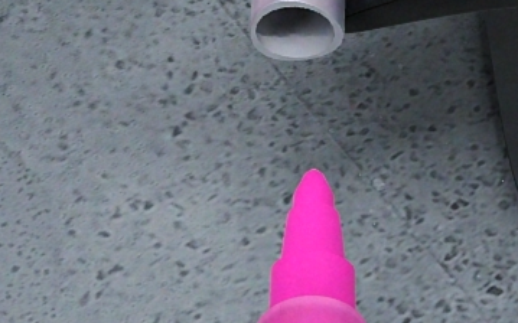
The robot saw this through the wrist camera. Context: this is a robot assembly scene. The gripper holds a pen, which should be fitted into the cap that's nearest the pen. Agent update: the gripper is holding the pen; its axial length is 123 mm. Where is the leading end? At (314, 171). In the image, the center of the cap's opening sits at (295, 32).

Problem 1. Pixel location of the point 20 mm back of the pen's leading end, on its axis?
(312, 291)

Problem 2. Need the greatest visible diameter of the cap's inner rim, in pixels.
78 px

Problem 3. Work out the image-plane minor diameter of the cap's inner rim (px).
51 px

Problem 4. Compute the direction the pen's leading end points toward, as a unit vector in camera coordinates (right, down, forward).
[0.01, -0.89, 0.46]

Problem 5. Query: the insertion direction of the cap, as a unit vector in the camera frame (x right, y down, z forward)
[0.04, -0.93, 0.38]

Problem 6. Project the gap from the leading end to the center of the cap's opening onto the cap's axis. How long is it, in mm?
28.3 mm

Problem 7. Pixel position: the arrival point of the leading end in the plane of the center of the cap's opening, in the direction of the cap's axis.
(320, 12)

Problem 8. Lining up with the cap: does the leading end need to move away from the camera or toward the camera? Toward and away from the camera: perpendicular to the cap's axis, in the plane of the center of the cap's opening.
Away

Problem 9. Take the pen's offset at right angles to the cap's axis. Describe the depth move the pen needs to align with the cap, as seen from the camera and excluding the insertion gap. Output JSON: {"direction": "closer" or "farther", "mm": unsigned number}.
{"direction": "farther", "mm": 5.1}

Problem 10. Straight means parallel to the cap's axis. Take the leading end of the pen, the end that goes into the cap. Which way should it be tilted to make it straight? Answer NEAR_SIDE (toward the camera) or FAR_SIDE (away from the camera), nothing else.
NEAR_SIDE

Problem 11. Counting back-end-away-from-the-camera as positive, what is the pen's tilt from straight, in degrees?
-5 degrees
